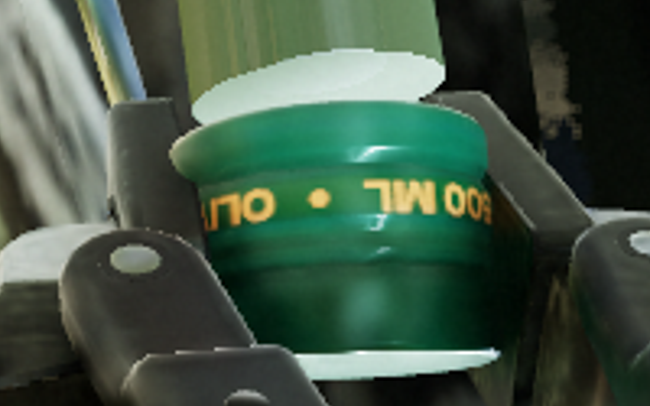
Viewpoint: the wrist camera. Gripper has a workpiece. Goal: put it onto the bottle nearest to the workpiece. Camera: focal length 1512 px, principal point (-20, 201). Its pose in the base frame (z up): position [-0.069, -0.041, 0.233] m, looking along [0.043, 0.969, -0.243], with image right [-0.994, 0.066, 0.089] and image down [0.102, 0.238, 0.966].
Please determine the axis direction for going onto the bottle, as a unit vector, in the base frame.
[0.00, 0.00, -1.00]

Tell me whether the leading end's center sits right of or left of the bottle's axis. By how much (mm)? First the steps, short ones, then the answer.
Leading end at (322, 137), bottle at (316, 94)
Gap along the axis ≈ 4.4 mm
Pushed straight on, it lands at (316, 95)
Its miss has a component of 0.7 px left
Scale that way ≈ 10.13 px/mm
Offset = 0.7 / 10.13 = 0.1 mm
=> Left, 0.1 mm

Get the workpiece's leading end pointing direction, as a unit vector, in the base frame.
[-0.07, -0.04, -1.00]

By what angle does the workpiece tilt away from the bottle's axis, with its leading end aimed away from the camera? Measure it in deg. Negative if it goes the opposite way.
-2

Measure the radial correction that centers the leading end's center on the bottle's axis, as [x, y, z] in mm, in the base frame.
[0.0, -0.3, 0.0]

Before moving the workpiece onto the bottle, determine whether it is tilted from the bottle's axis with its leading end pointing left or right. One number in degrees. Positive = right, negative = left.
4

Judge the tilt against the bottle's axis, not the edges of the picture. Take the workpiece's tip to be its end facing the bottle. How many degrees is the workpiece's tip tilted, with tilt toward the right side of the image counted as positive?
4°

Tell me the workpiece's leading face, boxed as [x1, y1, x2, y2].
[167, 95, 484, 171]

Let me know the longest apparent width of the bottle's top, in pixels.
257 px

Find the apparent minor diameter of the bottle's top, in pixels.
71 px

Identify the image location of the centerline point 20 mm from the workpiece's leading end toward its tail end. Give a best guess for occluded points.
(336, 335)

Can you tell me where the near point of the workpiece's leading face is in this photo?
(316, 98)

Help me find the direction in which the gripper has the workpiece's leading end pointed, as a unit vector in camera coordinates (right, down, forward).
[-0.02, -0.98, 0.20]
